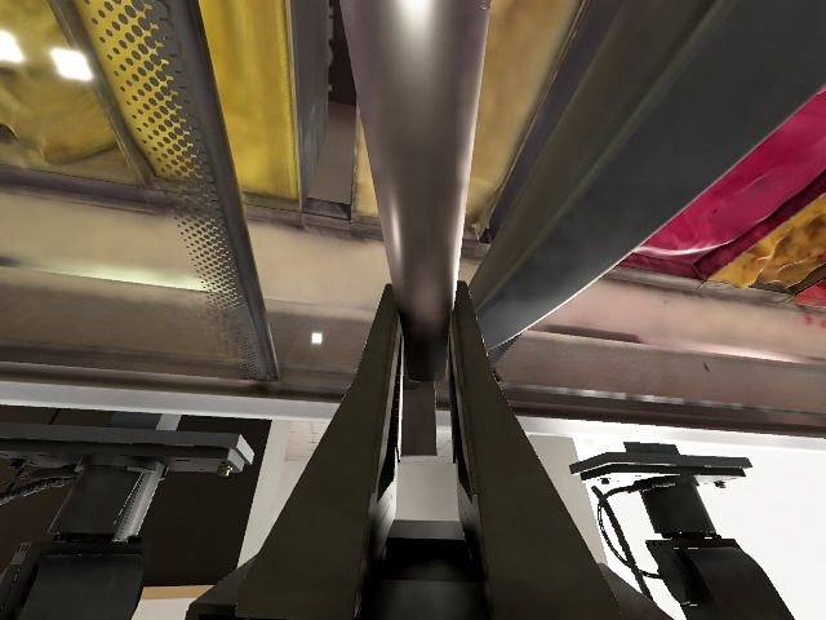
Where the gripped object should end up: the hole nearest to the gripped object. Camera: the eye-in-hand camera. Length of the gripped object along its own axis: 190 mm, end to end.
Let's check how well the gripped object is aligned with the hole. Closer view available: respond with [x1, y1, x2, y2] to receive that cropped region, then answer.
[360, 220, 560, 420]
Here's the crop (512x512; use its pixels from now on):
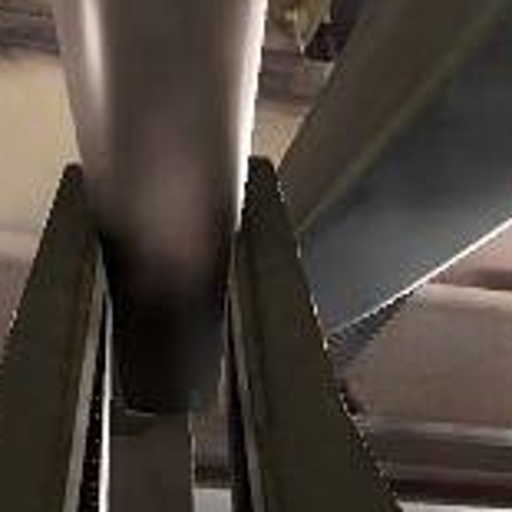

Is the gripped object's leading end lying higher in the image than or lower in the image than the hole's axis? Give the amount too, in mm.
2.1 mm higher

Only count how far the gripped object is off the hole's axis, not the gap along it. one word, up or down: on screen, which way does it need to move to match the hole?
down

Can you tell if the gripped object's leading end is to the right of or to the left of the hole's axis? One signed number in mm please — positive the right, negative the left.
9.7

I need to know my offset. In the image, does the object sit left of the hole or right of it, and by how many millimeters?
Right of it, 9.7 mm

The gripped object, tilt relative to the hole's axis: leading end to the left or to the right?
right

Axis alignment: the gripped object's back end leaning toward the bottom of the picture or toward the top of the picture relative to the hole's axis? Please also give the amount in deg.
7.8° up

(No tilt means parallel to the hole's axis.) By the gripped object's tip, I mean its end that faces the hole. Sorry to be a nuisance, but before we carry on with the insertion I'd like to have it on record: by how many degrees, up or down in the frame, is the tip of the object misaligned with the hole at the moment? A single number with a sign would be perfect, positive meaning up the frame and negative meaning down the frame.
-7.8°
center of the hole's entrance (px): (113,420)
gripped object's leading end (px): (171,406)
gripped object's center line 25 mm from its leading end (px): (169,356)
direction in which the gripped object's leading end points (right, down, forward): [0.05, 0.49, 0.87]
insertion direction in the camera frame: [-0.19, 0.36, 0.91]

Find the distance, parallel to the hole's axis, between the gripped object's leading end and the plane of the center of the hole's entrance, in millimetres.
Can't tell exactly from nearly end-on: probably 0 to 9 mm. A look from the side would settle it.
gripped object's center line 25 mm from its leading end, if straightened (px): (208,378)
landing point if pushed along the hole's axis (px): (165,410)
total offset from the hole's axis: 9.9 mm
